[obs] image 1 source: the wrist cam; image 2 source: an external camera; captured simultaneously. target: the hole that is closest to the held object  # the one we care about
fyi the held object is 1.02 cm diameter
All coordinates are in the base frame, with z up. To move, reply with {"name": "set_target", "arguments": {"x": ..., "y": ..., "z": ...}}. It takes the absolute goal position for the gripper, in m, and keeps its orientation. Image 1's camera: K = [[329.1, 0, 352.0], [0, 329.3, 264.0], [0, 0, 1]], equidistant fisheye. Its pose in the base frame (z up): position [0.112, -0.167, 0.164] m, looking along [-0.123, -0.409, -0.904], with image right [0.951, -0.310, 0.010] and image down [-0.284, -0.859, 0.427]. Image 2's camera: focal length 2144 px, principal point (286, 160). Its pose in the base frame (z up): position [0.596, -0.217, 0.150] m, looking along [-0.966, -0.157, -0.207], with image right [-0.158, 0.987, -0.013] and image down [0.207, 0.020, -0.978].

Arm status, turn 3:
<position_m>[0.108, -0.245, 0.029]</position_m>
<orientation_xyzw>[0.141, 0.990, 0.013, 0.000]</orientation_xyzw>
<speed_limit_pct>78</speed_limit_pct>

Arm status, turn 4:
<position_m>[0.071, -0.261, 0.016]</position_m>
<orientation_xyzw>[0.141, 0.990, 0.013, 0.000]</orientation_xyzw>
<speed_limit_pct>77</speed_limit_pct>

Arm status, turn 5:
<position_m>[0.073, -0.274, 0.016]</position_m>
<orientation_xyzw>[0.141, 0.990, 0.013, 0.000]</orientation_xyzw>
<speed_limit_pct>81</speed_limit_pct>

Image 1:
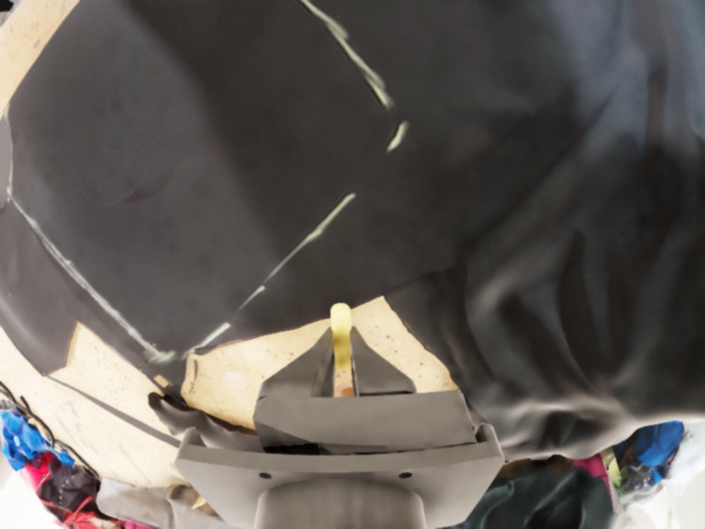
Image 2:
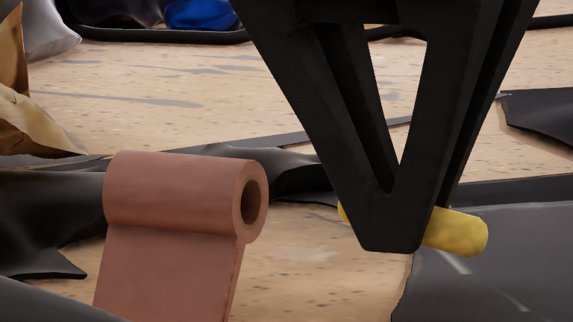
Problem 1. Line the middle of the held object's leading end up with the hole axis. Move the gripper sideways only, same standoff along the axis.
{"name": "set_target", "arguments": {"x": 0.075, "y": -0.275, "z": 0.014}}

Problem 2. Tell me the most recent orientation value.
[0.141, 0.990, 0.013, 0.000]

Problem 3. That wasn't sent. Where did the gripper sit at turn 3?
[0.108, -0.245, 0.029]

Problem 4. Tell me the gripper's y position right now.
-0.274 m
